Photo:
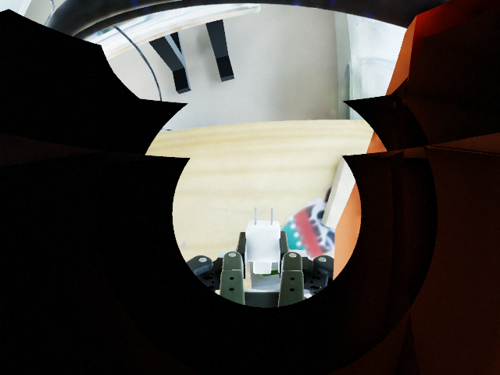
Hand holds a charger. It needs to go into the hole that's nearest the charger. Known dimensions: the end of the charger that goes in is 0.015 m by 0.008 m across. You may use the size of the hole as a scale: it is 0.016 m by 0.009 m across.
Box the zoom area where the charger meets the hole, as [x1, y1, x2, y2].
[220, 190, 320, 290]
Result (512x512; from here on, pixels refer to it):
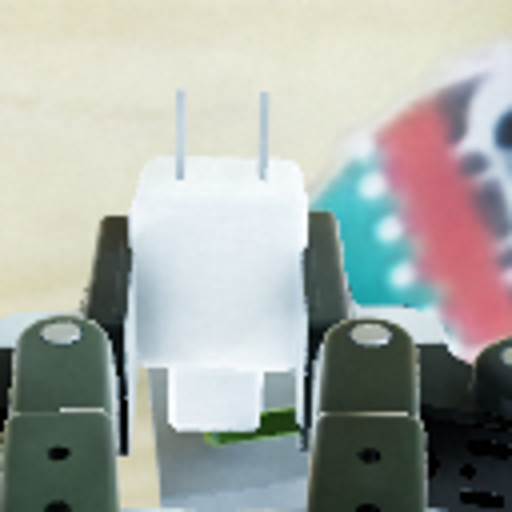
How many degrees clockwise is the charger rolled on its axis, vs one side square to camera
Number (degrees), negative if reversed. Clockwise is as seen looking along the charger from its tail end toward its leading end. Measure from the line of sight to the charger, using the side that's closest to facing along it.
1
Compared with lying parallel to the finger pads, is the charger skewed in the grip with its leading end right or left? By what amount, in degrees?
1 deg left
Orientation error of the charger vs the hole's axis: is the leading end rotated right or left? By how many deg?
8 deg left
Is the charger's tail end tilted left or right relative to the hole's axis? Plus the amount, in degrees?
8 deg right
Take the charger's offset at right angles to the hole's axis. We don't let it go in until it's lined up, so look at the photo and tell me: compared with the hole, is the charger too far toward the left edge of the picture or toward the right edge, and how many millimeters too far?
Toward the left edge, 7 mm
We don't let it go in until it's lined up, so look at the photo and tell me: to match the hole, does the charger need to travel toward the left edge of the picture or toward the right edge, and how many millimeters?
Toward the right edge, 7 mm
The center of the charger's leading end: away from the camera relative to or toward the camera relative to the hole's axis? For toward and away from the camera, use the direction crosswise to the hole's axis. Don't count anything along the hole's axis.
toward
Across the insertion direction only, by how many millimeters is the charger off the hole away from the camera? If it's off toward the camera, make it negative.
-6 mm
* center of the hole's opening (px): (256, 426)
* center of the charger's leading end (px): (214, 422)
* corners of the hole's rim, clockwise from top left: (208, 421), (298, 407), (307, 430), (212, 445)
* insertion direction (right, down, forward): [0.12, 0.99, 0.11]
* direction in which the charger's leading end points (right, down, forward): [-0.01, 0.99, 0.12]
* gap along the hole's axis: 5 mm
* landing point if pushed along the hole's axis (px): (217, 447)
